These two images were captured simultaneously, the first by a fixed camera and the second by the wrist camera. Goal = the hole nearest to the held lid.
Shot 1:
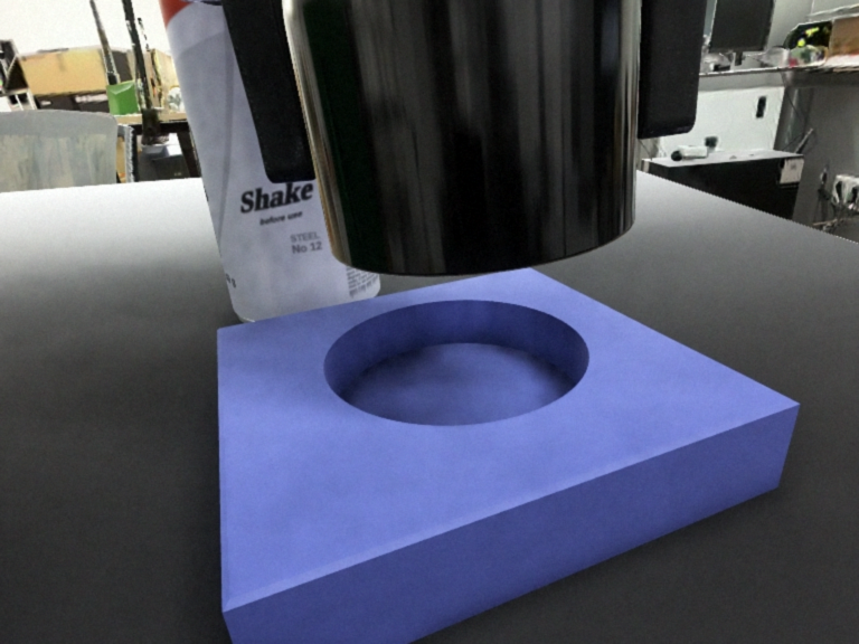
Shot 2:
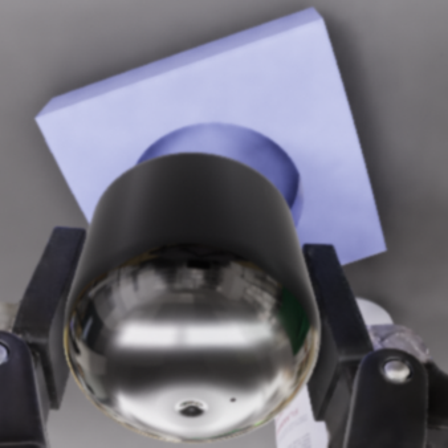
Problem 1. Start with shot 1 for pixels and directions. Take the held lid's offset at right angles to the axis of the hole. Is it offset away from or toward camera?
Toward

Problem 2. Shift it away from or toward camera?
Away

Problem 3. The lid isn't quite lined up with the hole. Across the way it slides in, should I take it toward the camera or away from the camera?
away

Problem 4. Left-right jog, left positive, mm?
5.5 mm

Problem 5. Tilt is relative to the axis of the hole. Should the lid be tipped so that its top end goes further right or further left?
right

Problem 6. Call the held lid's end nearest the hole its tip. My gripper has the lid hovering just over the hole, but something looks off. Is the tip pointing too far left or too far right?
Too far right.
